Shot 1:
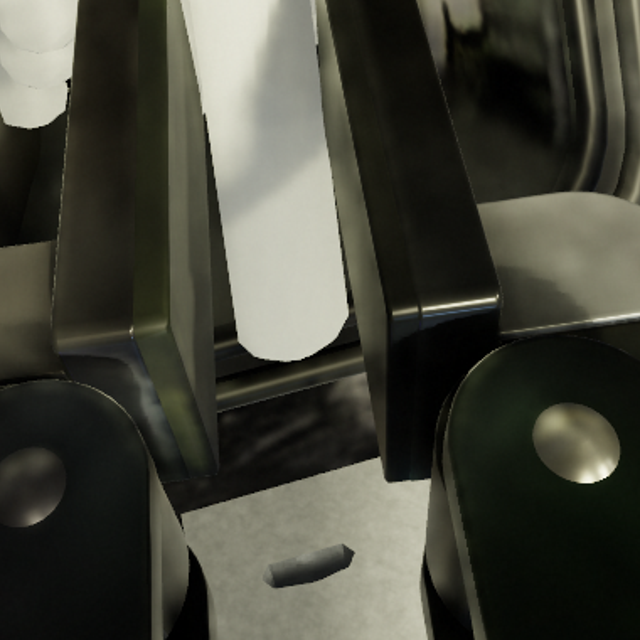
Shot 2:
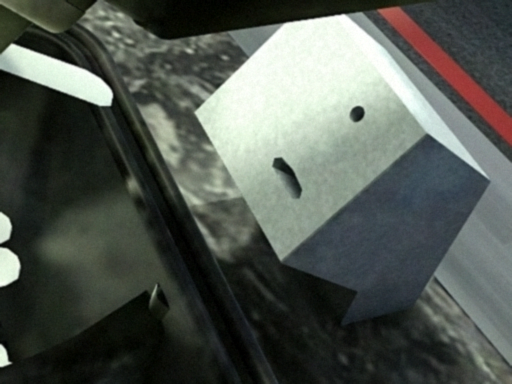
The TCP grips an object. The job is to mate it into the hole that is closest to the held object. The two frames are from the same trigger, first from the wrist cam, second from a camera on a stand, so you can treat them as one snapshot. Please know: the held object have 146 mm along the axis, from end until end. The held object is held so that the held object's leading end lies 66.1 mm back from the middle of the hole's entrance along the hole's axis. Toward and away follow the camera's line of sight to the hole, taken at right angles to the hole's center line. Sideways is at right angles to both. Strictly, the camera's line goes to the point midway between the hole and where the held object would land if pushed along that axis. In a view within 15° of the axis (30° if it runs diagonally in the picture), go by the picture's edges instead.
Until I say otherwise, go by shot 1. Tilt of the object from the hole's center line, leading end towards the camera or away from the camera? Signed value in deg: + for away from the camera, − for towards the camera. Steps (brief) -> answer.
If it were straight, the object would be seen about 28° from end-on
It's seen about 35° from end-on
Its rear end leans 35 - 28 = 7° away from the camera, so its leading end points towards the camera
Final answer: -7

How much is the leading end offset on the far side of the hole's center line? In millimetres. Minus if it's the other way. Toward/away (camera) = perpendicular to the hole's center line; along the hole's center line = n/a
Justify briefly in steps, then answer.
Shot 1: leading end at [299, 354], hole at [309, 568]
Shot 2: leading end at [109, 92], hole at [287, 176]
Let g be the gap along the axis, d the offset away from shot 1's camera, and s the offset to the right in shot 1
s ≈ 5.2 mm
In shot 1 it looks 22.8 mm out along the axis: 0.28 g + 0.96 d - 0.05 s = 22.8
In shot 2 it looks 45.6 mm out along the axis: 0.61 g + 0.37 d + 0.7 s = 45.6
Solving: g = 65.9 mm, d = 4.8 mm
Final answer: 4.8

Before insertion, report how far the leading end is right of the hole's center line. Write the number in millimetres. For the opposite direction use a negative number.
5.2
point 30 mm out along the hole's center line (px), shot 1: [292, 506]
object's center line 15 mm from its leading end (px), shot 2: [55, 73]
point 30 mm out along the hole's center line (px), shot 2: [224, 144]
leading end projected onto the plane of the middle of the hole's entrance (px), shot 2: [269, 173]
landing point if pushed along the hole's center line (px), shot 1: [333, 534]
